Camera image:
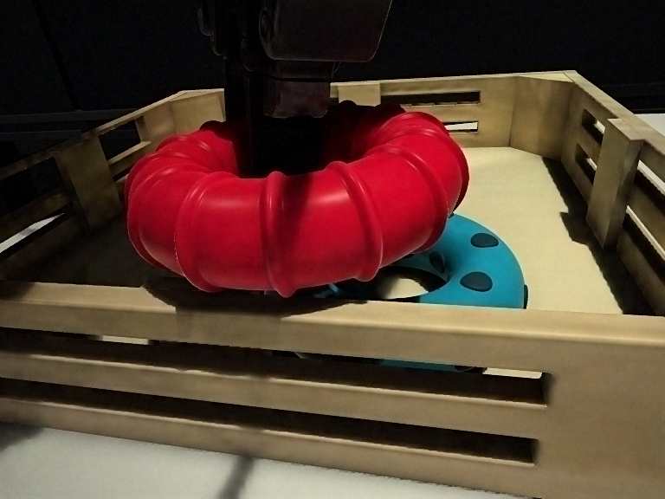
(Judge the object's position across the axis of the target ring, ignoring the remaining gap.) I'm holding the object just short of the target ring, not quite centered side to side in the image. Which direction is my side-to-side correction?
Rightward.

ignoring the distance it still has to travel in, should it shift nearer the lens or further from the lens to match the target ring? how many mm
further from the lens, 20.0 mm
